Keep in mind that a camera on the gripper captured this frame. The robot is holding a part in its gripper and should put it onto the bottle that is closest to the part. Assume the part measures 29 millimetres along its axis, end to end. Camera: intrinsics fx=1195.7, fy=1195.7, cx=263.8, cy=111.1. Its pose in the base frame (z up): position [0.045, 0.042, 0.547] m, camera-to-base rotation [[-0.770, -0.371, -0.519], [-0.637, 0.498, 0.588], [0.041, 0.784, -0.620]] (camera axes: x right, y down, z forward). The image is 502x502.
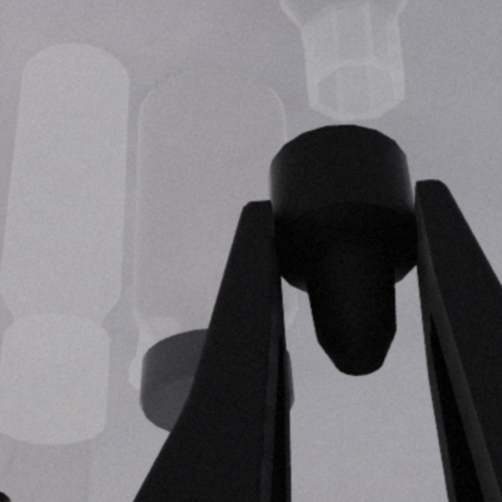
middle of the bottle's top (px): (355, 91)
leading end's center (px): (338, 174)
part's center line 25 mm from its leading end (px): (353, 331)
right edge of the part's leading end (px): (409, 167)
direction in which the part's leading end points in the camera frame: [-0.02, -0.69, 0.73]
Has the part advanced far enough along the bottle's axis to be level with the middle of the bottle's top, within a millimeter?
no
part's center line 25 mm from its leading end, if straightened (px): (355, 348)
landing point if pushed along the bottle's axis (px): (330, 95)
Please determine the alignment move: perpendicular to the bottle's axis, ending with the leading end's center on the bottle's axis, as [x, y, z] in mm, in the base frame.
[-2.1, -2.8, 0.0]
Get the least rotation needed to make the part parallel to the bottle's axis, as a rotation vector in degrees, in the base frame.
[-6, -6, 0]
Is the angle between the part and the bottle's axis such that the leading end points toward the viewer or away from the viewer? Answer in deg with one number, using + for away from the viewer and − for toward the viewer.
8.2
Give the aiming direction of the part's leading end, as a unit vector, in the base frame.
[-0.10, 0.10, -0.99]
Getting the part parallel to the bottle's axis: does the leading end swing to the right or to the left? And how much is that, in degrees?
0.0 deg
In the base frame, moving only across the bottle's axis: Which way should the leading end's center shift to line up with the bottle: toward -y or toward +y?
-y
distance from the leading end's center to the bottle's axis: 3 mm
